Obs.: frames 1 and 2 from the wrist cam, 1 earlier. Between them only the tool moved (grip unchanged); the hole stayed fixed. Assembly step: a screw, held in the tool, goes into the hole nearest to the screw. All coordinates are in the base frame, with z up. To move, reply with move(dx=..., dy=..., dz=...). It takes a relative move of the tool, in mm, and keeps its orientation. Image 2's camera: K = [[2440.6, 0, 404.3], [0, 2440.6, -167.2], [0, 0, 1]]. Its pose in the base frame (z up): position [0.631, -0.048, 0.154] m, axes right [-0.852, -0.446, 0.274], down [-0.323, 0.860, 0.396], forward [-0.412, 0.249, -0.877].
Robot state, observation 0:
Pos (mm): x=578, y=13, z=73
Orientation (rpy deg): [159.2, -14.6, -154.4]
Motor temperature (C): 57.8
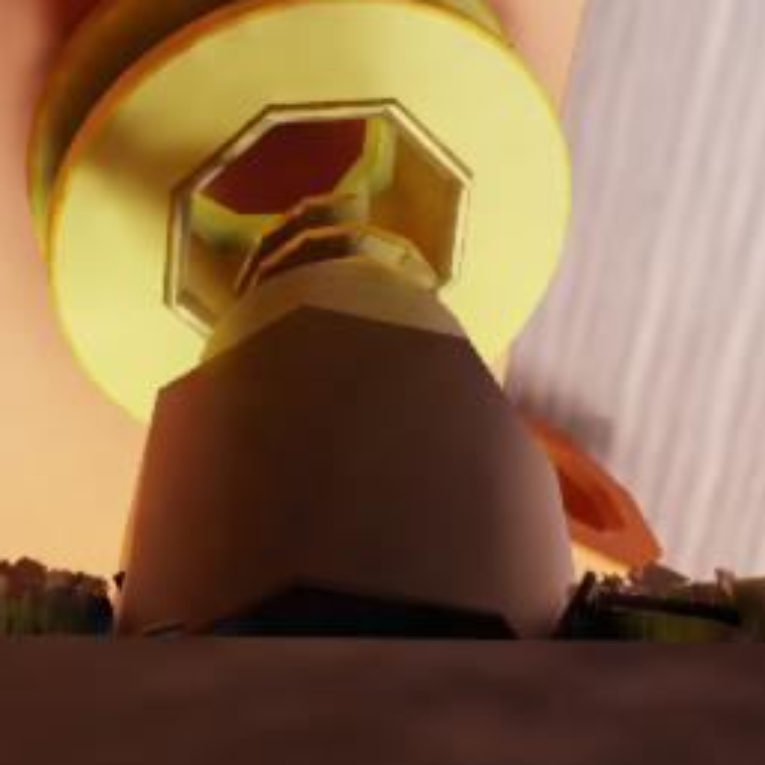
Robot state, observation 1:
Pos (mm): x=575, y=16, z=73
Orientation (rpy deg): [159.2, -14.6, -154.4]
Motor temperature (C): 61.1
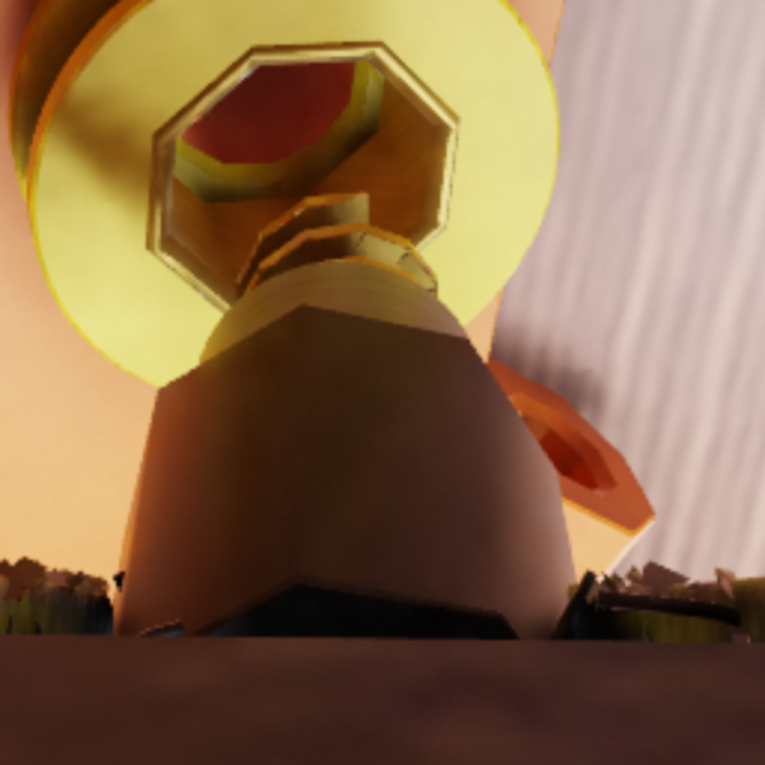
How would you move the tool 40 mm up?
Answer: move(dx=0, dy=0, dz=40)
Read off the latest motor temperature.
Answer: 61.1 C
